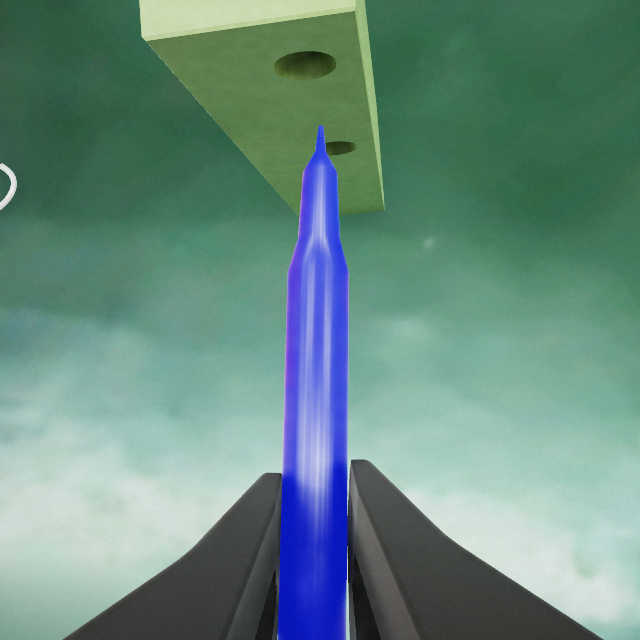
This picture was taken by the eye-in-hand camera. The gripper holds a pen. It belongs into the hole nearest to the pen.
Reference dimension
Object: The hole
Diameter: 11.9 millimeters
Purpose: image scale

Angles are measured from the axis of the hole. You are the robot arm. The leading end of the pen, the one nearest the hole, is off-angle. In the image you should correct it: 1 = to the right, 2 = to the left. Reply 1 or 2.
2
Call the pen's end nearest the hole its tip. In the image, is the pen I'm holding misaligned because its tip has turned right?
Yes
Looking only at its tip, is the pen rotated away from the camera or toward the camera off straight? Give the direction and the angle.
Away from the camera, 9°
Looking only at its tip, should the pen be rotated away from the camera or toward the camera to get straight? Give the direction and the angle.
Toward the camera, 9°
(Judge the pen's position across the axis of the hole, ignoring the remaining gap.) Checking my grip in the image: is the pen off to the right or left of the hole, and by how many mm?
Right, 2.1 mm
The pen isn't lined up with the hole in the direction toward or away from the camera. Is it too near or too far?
Too near
